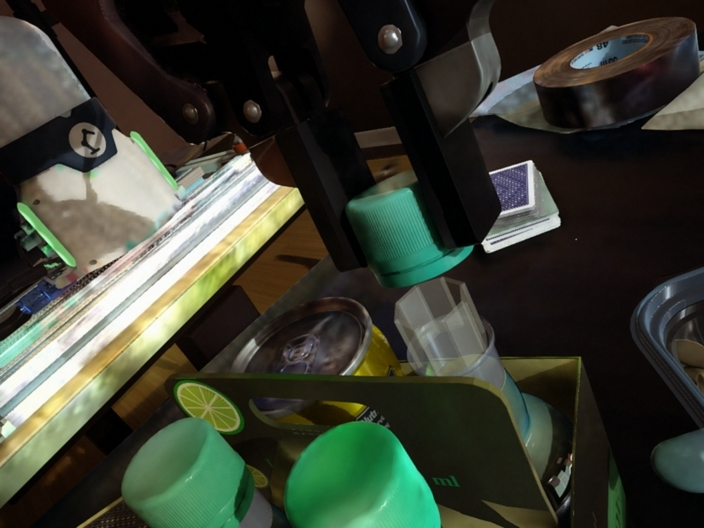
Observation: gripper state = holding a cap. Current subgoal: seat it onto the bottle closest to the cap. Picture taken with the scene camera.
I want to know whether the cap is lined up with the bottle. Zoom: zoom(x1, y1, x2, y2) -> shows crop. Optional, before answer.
zoom(350, 140, 560, 350)
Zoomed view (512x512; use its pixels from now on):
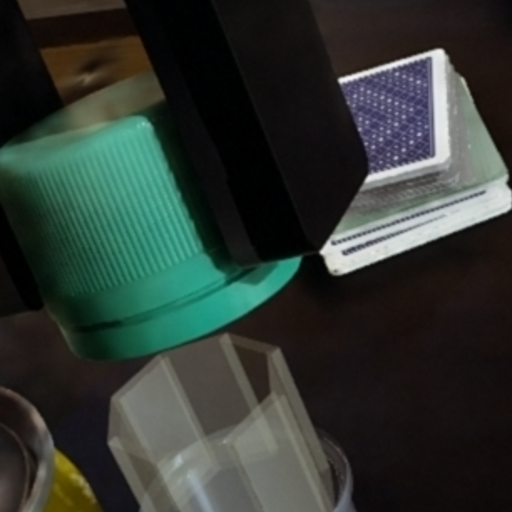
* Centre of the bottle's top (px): (193, 395)
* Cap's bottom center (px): (183, 298)
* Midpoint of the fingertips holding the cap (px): (169, 253)
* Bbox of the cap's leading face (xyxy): [70, 240, 302, 362]
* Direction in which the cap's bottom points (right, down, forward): [0.42, 0.87, 0.26]
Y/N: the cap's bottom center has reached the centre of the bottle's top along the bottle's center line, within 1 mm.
No
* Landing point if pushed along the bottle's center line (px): (224, 387)
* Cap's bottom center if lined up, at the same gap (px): (152, 308)
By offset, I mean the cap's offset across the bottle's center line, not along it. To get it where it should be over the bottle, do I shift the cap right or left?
left
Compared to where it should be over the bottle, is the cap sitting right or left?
right
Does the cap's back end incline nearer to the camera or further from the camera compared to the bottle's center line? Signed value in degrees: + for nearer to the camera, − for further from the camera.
-13
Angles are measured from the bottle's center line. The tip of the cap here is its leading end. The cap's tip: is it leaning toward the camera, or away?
toward
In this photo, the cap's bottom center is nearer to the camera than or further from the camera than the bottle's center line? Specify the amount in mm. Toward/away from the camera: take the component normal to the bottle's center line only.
Nearer, 1 mm
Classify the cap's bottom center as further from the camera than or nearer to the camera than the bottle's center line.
Nearer
